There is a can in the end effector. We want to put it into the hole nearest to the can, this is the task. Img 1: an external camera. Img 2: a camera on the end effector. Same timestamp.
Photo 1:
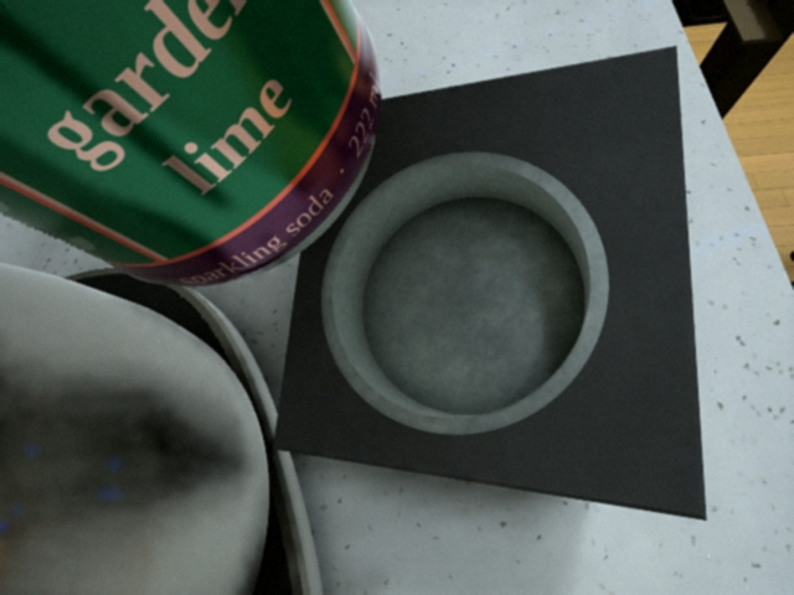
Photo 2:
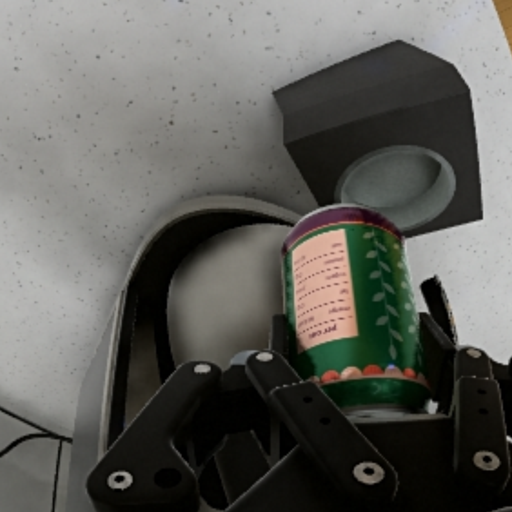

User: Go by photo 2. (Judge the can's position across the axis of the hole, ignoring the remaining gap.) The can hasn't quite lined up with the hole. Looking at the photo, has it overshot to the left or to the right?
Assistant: It has overshot to the left.
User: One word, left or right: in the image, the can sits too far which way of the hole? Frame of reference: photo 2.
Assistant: left
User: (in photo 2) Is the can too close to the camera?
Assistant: Yes.
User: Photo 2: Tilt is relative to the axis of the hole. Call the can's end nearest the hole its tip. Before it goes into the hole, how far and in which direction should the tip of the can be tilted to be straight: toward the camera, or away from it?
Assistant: 5° toward the camera
